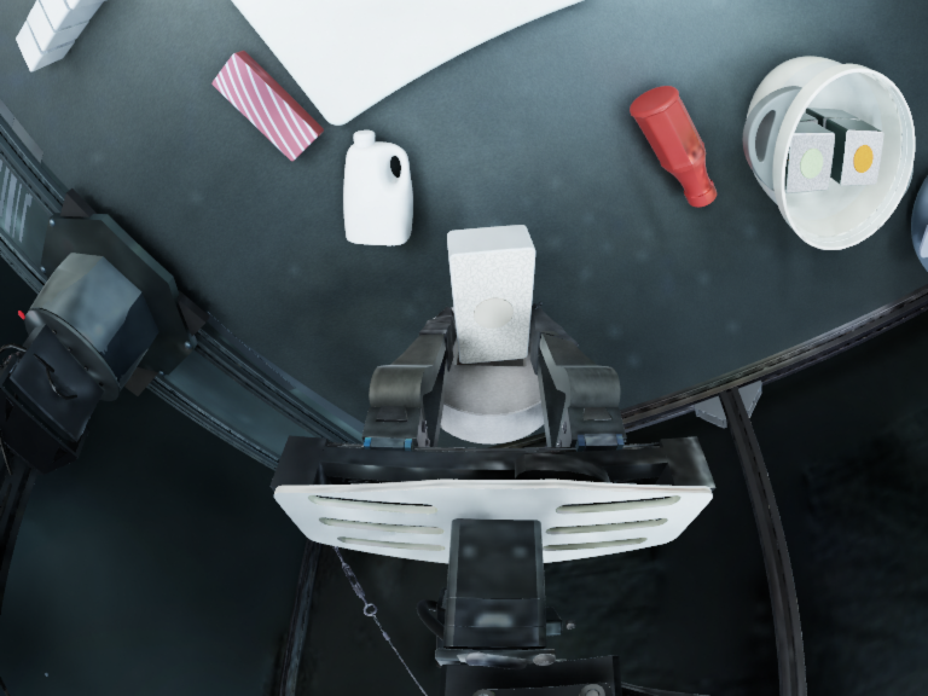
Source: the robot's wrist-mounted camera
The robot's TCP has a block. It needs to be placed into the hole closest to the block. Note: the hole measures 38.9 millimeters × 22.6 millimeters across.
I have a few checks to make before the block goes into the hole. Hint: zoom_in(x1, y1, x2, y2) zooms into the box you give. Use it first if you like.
zoom_in(390, 200, 590, 400)
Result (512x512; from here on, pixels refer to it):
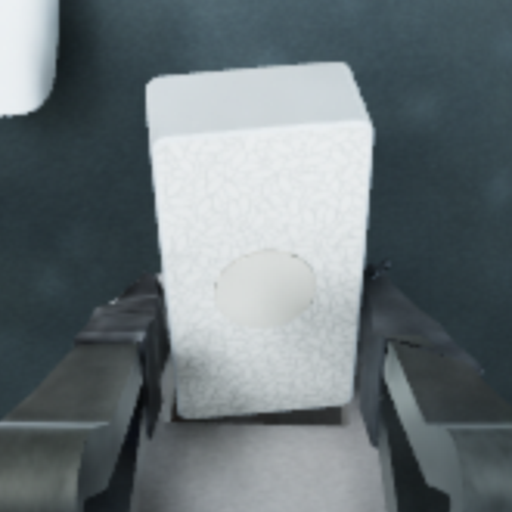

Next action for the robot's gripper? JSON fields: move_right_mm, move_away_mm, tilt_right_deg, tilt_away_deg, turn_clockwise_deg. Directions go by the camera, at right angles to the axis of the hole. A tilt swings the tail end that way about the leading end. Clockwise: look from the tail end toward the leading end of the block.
{"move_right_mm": -0.5, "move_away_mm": -0.1, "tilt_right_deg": 1, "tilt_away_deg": 0, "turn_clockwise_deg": 8}

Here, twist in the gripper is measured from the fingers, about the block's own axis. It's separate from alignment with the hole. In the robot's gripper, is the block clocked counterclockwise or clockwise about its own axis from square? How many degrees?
7° counterclockwise

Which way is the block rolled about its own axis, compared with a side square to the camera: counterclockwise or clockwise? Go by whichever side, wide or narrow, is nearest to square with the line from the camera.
Counterclockwise
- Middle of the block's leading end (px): (259, 378)
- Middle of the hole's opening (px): (257, 384)
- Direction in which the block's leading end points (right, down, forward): [0.05, 0.68, 0.73]
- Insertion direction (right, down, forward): [0.04, 0.67, 0.74]
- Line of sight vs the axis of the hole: 42°
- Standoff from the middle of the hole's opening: 1.8 mm
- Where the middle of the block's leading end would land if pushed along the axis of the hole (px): (259, 383)
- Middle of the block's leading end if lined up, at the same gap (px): (257, 378)
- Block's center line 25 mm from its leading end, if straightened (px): (261, 292)
